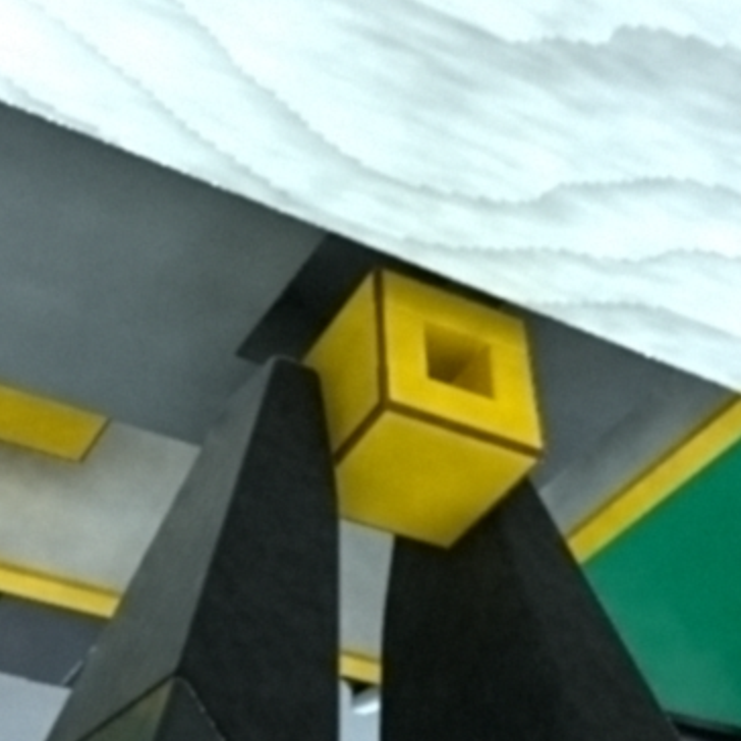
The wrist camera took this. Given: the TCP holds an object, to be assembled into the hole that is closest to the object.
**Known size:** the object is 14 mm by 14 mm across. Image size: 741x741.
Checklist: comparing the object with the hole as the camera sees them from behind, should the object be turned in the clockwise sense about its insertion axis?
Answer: Yes
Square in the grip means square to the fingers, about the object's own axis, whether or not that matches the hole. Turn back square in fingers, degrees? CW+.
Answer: +1.6°
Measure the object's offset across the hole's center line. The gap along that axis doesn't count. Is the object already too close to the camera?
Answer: Yes
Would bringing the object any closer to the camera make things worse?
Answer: Yes
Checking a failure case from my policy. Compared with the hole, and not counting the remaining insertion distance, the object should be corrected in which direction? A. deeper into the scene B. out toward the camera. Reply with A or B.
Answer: A
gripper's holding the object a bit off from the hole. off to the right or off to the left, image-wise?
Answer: to the right
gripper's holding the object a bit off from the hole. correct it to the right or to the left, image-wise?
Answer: to the left
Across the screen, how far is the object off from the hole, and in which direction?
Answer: 3.3 mm to the right
